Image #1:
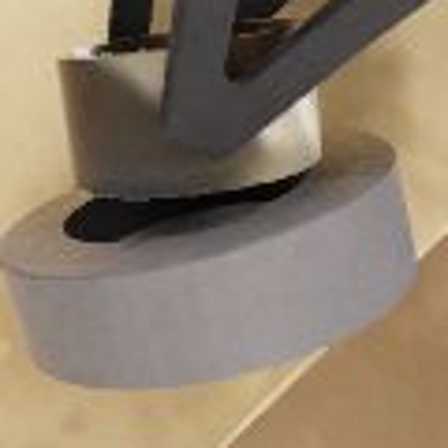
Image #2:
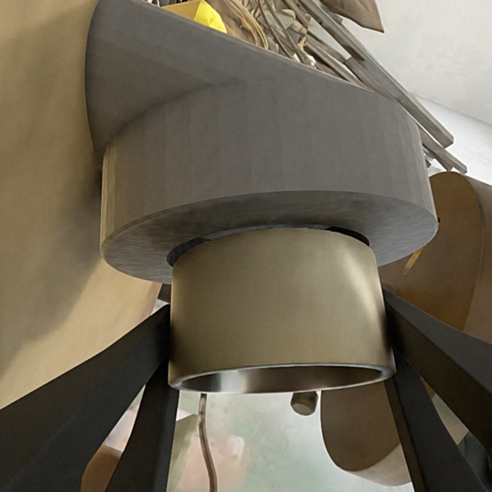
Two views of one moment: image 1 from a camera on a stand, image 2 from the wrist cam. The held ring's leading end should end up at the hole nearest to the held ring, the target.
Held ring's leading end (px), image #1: (193, 168)
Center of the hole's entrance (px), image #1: (182, 193)
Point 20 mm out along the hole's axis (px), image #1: (160, 111)
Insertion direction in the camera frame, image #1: [0.30, 0.91, 0.28]
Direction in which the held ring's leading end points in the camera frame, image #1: [0.16, 0.95, 0.27]
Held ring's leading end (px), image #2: (272, 272)
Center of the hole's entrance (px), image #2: (267, 257)
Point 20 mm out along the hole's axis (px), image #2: (272, 326)
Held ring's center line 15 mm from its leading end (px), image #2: (276, 325)
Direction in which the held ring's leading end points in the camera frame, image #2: [-0.04, -0.91, 0.42]
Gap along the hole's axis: 5 mm
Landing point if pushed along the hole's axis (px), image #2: (271, 253)
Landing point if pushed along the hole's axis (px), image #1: (199, 190)
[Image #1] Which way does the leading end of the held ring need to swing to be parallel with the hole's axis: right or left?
Right
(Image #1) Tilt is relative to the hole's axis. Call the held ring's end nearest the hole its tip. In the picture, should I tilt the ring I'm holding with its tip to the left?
No
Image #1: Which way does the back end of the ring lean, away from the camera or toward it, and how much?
Away from the camera, 2 degrees.
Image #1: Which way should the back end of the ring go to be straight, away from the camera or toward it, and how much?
Toward the camera, 2 degrees.
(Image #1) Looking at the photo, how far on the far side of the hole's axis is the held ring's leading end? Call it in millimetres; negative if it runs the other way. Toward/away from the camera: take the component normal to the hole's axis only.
-1
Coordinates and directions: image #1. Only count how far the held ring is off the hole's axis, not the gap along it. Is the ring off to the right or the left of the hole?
It's off to the right.
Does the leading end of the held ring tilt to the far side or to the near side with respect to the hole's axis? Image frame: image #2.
Far side
